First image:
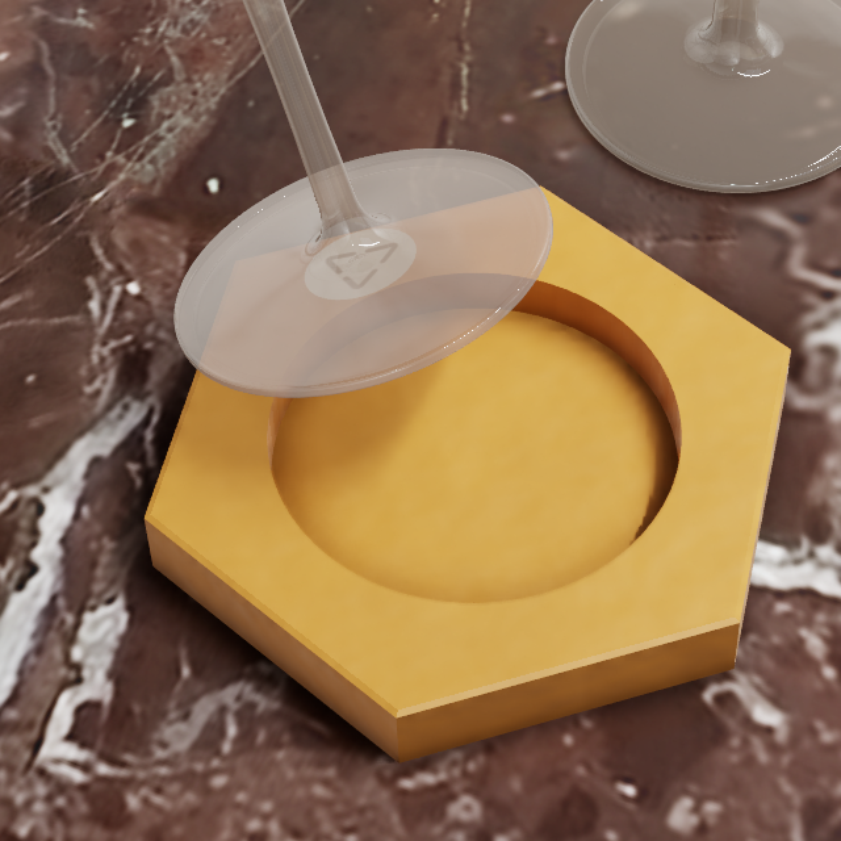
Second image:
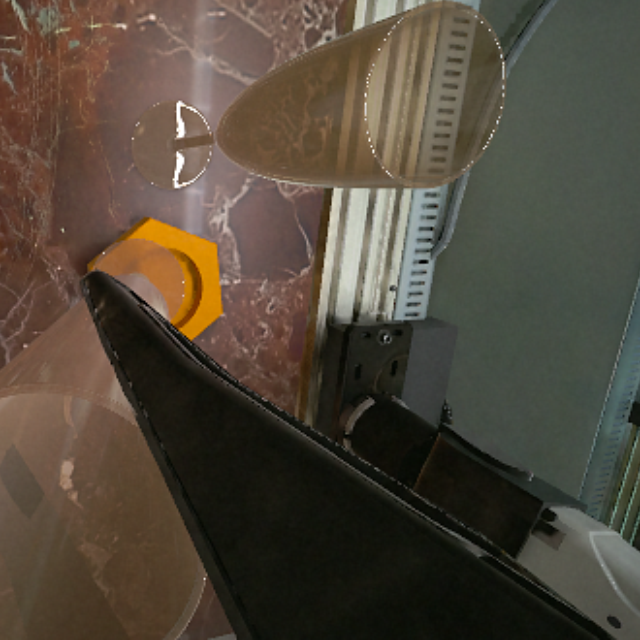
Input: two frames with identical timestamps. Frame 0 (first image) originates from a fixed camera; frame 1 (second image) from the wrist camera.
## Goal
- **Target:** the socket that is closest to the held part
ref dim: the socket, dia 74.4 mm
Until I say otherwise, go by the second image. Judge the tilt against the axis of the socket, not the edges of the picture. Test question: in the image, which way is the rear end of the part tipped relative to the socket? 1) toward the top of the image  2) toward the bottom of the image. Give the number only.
1
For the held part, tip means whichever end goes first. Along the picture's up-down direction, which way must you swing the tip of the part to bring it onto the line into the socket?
Upward
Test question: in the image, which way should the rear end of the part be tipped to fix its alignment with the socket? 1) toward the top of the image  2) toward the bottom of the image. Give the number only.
2
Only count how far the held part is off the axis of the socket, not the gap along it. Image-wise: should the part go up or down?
Down
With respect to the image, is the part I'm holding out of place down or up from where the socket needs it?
up
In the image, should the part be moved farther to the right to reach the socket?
Yes
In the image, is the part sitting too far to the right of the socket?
No
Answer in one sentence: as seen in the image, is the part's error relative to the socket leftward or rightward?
Its error is leftward.
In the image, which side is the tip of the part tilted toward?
Right
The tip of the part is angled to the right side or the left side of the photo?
It is angled to the right side.
